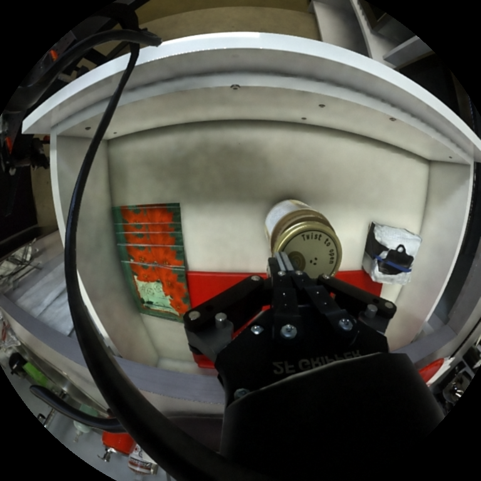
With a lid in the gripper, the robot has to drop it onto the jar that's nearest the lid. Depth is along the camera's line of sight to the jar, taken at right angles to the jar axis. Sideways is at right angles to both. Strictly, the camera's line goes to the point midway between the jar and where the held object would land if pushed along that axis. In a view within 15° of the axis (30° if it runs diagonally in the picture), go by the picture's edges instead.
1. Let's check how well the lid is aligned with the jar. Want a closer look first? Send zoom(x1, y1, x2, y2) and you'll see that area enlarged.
zoom(240, 160, 380, 300)
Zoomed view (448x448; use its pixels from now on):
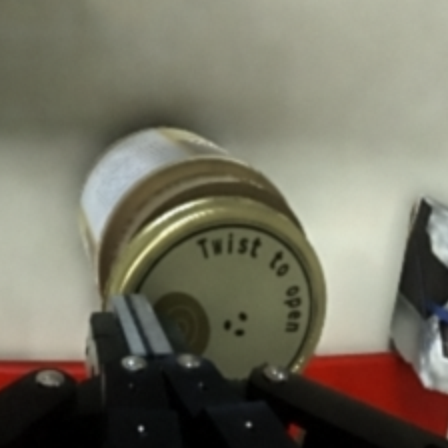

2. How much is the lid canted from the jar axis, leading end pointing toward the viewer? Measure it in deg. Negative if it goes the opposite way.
-4

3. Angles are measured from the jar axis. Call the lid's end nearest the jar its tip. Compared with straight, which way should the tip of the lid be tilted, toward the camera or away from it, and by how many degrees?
Toward the camera, 4°

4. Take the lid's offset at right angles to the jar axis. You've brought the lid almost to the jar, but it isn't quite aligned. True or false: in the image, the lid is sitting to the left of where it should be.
True

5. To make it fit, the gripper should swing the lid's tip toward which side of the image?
Right

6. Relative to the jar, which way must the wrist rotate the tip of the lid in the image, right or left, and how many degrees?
Right, 4 degrees

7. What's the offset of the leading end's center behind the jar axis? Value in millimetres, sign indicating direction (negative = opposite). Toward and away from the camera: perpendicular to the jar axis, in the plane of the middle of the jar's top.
+4.2

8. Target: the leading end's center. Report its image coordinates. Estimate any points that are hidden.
(215, 312)

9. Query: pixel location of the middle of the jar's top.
(218, 283)

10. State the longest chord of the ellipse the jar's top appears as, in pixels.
207

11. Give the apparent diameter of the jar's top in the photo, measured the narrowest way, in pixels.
179

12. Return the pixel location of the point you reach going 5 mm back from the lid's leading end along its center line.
(220, 318)

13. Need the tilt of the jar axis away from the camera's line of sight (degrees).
30

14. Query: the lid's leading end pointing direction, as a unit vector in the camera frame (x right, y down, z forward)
[0.01, -0.27, 0.96]

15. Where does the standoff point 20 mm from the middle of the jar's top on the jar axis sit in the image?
(239, 311)

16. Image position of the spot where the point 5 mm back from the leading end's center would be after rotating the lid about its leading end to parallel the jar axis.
(220, 319)

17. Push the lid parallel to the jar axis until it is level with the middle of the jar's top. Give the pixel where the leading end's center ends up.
(209, 304)
